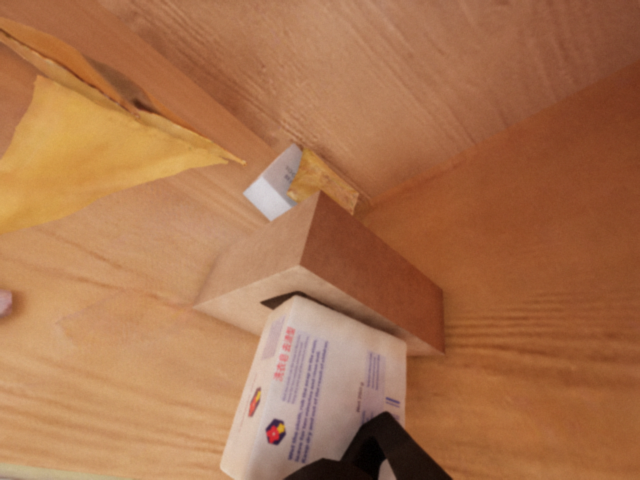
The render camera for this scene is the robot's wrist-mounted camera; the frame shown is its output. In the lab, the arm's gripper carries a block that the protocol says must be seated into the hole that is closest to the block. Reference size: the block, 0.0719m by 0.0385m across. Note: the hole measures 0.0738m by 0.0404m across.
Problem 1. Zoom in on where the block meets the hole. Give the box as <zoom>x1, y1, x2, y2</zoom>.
<zoom>210, 210, 470, 470</zoom>
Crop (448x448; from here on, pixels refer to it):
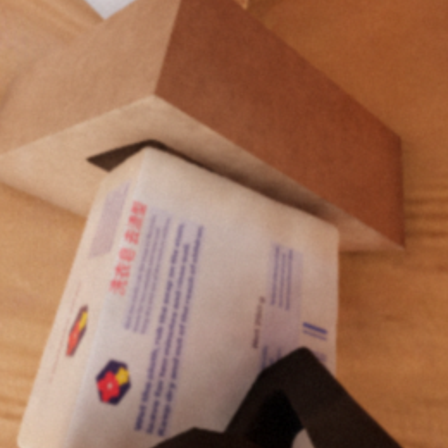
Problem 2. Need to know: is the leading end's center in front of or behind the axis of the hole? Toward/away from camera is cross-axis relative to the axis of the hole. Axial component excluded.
In front
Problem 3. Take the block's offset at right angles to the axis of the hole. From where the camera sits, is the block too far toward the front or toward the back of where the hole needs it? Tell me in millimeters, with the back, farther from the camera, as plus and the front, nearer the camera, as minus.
-8.4 mm
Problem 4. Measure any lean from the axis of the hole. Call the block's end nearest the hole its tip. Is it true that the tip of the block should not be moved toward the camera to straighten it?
No
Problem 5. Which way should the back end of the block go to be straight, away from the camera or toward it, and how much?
Away from the camera, 2.1 degrees.
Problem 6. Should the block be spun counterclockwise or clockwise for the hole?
Clockwise
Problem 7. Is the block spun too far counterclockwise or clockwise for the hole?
Counterclockwise
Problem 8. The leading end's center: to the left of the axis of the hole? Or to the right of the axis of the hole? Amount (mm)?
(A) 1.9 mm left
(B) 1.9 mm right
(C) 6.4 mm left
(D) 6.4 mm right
D
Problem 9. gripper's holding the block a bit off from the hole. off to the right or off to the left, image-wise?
to the right
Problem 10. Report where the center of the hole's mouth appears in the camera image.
(199, 193)
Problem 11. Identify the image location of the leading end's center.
(217, 197)
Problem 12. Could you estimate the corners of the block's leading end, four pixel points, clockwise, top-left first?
(101, 174), (147, 140), (339, 222), (269, 239)
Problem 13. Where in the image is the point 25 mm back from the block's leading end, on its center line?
(204, 279)
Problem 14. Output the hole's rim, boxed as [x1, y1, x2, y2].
[80, 137, 312, 231]
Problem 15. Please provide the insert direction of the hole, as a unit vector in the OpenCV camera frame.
[0.20, -0.81, 0.55]
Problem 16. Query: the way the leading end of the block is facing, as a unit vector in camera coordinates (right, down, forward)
[0.19, -0.79, 0.58]
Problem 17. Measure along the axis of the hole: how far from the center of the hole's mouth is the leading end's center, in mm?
2.9 mm
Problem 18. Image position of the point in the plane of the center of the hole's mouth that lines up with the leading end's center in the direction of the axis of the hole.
(219, 189)
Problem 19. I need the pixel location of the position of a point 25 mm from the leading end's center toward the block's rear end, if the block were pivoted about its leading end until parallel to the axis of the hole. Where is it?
(203, 279)
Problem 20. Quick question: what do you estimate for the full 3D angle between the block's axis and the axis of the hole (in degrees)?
2.2
